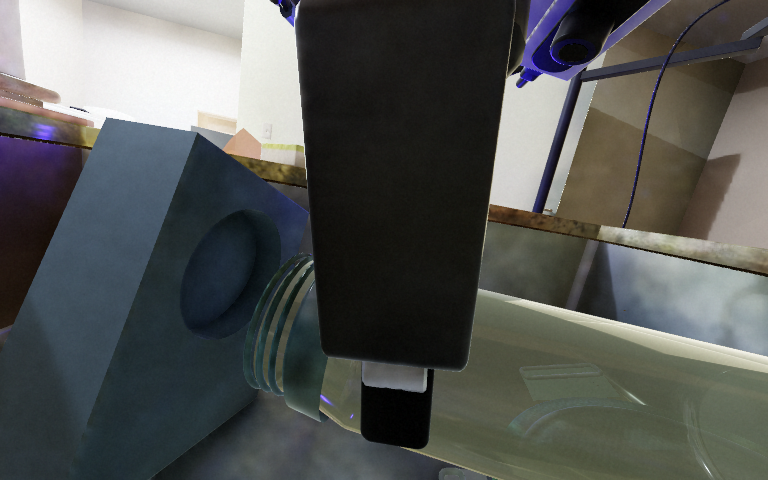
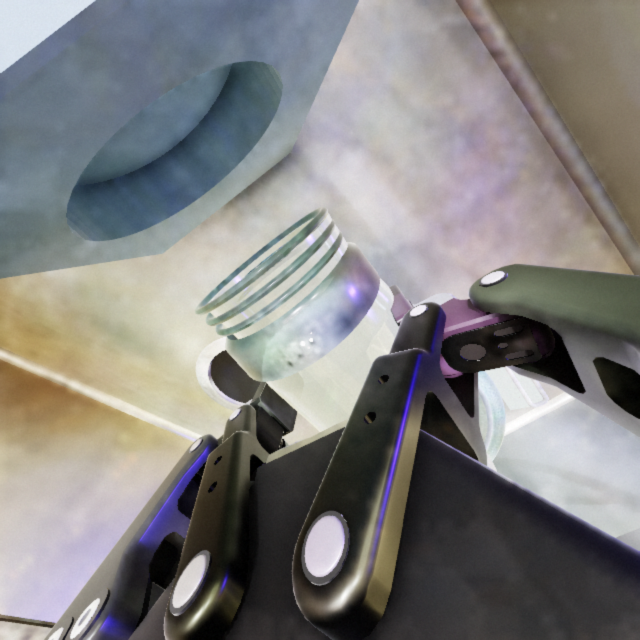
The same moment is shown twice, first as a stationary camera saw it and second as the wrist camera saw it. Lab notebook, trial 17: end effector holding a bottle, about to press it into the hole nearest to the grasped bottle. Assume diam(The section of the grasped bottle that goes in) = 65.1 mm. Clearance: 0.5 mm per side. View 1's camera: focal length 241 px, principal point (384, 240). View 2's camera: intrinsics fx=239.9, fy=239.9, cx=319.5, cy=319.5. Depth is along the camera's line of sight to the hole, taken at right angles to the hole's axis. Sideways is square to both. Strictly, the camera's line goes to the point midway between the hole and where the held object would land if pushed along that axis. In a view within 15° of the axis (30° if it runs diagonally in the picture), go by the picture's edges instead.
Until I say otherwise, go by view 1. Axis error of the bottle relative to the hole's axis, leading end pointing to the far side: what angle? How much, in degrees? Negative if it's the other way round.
0
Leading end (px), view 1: (288, 314)
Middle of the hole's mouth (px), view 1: (243, 272)
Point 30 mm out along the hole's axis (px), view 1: (297, 285)
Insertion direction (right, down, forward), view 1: [-0.97, -0.20, 0.13]
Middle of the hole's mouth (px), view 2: (190, 168)
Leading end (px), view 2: (258, 256)
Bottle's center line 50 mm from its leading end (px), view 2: (329, 343)
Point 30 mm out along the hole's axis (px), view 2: (261, 255)
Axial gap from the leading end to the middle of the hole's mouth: 30.3 mm
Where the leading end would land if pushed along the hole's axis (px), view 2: (197, 181)
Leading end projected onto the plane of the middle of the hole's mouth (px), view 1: (233, 300)
